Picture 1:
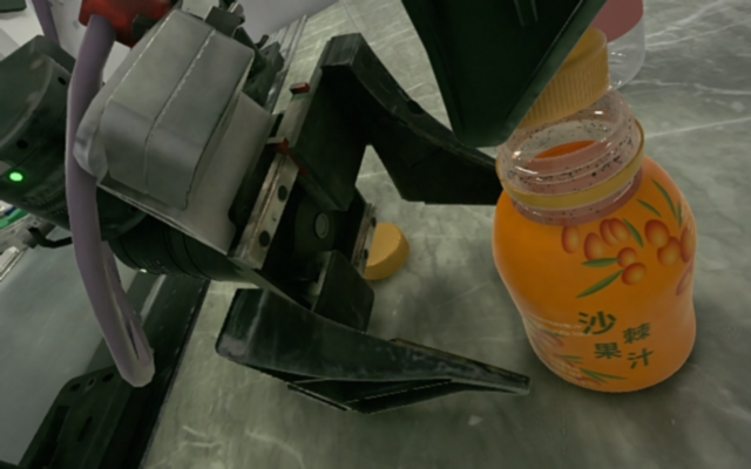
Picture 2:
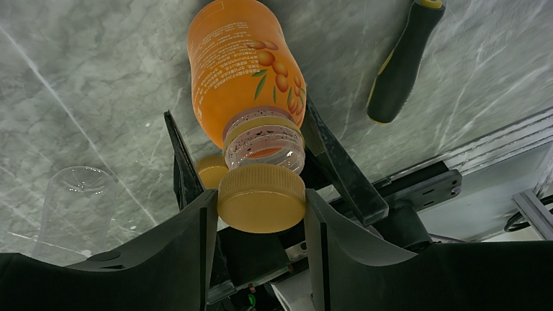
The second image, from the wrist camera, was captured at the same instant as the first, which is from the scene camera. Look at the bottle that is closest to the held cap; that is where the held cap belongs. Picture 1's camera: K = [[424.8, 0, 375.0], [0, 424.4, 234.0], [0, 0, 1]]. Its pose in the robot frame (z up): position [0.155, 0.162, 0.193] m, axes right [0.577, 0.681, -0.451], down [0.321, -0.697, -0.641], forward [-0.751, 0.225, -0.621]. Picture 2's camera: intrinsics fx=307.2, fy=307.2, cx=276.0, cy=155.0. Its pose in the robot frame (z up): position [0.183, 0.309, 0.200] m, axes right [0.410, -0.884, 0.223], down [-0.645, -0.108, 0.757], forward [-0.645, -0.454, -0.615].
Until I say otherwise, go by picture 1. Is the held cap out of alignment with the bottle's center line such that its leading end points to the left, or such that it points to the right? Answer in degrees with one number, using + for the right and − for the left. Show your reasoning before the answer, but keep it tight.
Leading end at [531, 98]
10 mm back along its center line: [525, 63]
If it were straight, that would be at [522, 67]
The difference has a component of 3.2 px to the right
At about 3.97 px/mm, that's 3.2 / 3.97 = 0.8 mm
Its tail end leans asin(0.8 / 10) = 5° that way, so its leading end points to the left
=> -5

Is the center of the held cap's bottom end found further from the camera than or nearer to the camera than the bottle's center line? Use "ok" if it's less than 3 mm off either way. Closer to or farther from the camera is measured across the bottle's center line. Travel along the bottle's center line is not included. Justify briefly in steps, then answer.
Picture 1: leading end at [531, 98], bottle at [557, 120]
Picture 2: leading end at [262, 190], bottle at [269, 170]
Let g be the gap along the axis, d the offset away from picture 1's camera, and s the offset to the right in picture 1
s ≈ -5.3 mm
In picture 1 it looks 8.2 mm out along the axis: 0.82 g + 0.57 d + 0.01 s = 8.2
In picture 2 it looks -5.7 mm across the axis (right is positive): -0.99 d - 0.15 s = -5.7
Solving: g = 5.5 mm, d = 6.6 mm
=> Further

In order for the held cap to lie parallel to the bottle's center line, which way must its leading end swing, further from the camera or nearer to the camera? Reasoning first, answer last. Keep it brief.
Leading end at [531, 98]
10 mm back along its center line: [525, 63]
If it were straight, that would be at [522, 67]
The difference has a component of 3.4 px further from the camera
At about 1.74 px/mm, that's 3.4 / 1.74 = 2.0 mm
Its tail end leans asin(2.0 / 10) = 12° that way, so its leading end points nearer to the camera
=> Further
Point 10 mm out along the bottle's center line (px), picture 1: [550, 89]
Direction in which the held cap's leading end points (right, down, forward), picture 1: [0.34, 0.79, 0.51]
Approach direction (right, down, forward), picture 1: [0.45, 0.64, 0.62]
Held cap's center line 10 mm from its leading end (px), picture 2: [261, 208]
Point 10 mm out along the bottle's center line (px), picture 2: [274, 188]
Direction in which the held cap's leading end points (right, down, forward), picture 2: [-0.02, -0.76, 0.65]
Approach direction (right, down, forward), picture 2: [-0.22, -0.76, 0.61]
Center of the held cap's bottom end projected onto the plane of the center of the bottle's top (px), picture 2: [259, 180]
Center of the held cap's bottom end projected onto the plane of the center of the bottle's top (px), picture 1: [535, 113]

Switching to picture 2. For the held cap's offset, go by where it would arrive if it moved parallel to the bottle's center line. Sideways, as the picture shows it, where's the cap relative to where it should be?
Too far left
